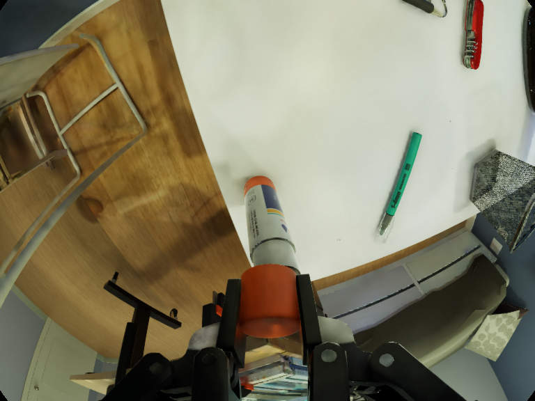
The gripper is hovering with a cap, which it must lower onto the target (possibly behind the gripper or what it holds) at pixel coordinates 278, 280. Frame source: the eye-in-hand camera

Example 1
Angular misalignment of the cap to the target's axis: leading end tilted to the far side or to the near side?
near side

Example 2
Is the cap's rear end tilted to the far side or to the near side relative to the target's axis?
far side

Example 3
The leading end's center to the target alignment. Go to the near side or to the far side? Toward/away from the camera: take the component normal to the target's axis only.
far side

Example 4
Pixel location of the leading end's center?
[269, 280]

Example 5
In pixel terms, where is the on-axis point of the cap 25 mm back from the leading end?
[271, 328]

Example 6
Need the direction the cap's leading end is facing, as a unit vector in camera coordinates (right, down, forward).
[-0.03, -0.59, 0.80]

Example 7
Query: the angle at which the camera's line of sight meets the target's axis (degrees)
53.3°

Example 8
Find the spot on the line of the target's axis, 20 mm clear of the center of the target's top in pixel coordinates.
[286, 312]

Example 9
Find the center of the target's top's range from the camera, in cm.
12.1 cm

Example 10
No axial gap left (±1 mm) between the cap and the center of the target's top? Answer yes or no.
no

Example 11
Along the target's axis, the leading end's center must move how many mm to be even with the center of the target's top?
5.3 mm

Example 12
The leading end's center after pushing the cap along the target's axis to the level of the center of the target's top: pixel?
[267, 272]

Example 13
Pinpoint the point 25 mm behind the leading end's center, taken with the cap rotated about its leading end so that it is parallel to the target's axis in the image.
[277, 326]

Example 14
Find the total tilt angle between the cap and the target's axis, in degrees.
7.5°
